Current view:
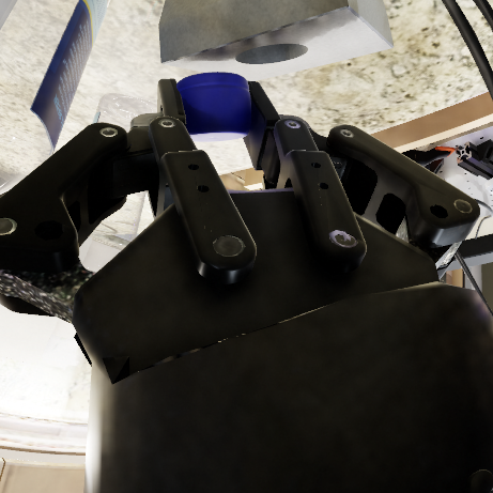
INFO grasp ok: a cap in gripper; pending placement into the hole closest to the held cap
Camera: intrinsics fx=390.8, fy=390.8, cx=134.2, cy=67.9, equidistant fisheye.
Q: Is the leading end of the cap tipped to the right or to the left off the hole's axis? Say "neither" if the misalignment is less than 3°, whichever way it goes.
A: neither
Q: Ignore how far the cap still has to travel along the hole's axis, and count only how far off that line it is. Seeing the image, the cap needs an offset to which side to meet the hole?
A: The right
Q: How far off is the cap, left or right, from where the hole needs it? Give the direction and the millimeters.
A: 26.8 mm left
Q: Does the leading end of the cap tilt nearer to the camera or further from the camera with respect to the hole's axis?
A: further
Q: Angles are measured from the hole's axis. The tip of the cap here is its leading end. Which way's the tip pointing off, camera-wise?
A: Away from the camera.
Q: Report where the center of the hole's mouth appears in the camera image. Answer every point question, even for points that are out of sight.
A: x=271, y=54
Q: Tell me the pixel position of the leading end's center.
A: x=211, y=81
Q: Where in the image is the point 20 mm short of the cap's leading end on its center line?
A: x=214, y=129
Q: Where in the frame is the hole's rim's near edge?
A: x=273, y=44
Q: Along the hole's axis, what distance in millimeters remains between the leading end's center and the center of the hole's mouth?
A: 9.9 mm
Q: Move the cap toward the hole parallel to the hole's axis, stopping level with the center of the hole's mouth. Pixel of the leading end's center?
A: x=209, y=58
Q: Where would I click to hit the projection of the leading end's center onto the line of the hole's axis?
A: x=274, y=77
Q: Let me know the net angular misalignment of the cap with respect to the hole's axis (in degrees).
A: 5°
